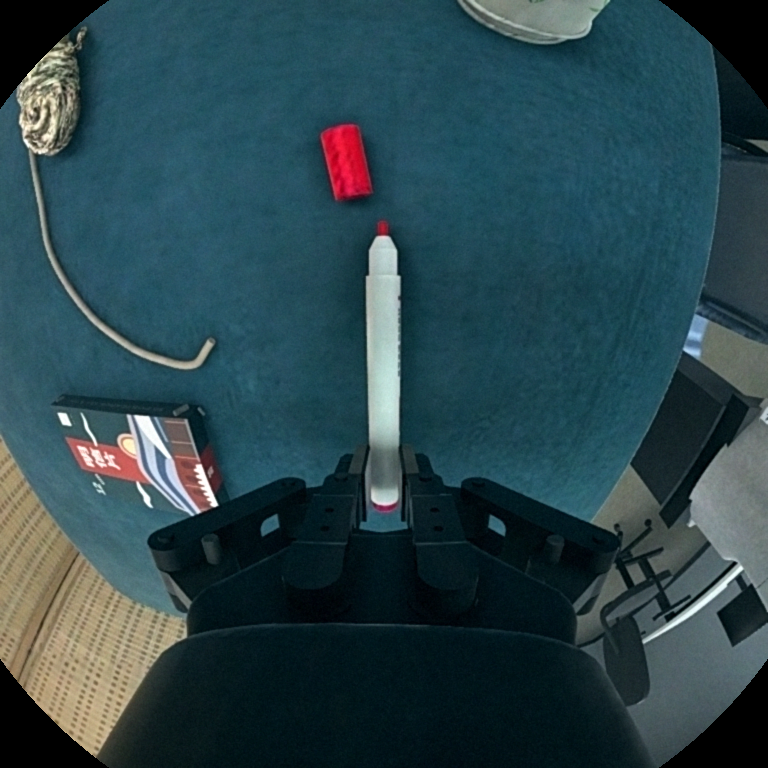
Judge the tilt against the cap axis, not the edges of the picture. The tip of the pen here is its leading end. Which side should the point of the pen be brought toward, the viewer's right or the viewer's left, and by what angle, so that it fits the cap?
The viewer's left, 11°
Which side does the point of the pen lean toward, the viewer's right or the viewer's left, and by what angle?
The viewer's right, 11°
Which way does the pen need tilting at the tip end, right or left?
Left
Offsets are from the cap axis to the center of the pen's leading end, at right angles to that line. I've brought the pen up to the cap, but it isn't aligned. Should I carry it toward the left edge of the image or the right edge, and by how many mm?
The left edge, 9.5 mm
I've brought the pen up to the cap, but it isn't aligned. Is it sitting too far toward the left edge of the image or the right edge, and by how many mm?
The right edge, 9.5 mm
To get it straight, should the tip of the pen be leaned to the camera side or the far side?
Lean it 15° to the camera side.
